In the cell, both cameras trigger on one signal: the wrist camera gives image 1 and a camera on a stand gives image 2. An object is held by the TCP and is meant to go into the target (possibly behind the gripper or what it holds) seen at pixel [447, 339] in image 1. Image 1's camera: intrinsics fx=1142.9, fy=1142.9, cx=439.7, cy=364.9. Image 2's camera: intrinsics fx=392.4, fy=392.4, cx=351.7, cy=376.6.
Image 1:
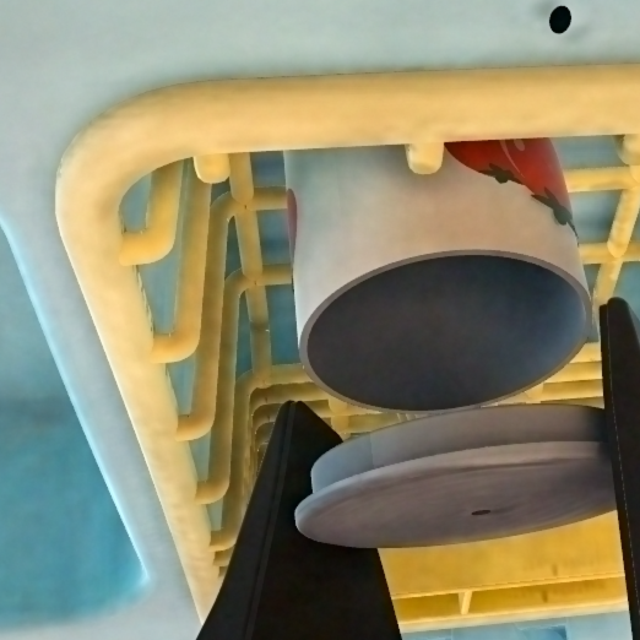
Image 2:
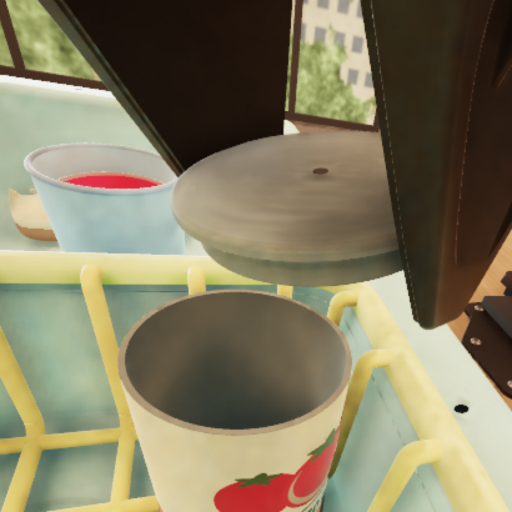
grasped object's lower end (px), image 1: [472, 454]
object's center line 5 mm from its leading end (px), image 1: [478, 492]
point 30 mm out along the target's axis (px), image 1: [476, 521]
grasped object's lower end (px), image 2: [325, 218]
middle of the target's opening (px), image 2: [243, 349]
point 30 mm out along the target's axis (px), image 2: [243, 194]
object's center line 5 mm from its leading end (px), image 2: [323, 187]
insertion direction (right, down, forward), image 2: [-0.18, 0.73, 0.66]
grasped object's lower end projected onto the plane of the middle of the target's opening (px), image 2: [308, 343]
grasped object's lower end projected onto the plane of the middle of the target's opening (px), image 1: [444, 285]
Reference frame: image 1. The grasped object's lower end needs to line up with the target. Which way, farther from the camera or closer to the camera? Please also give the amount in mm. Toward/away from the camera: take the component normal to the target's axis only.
13.6 mm farther
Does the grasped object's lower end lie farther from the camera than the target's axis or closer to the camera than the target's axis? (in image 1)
closer
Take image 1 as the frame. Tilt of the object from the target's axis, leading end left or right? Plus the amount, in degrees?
1.2 degrees right
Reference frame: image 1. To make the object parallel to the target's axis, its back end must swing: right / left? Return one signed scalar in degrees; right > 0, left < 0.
+1.2
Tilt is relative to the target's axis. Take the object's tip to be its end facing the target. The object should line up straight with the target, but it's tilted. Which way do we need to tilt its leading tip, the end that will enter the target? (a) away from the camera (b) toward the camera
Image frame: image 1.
a
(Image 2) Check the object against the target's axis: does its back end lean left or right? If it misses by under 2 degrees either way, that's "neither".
left
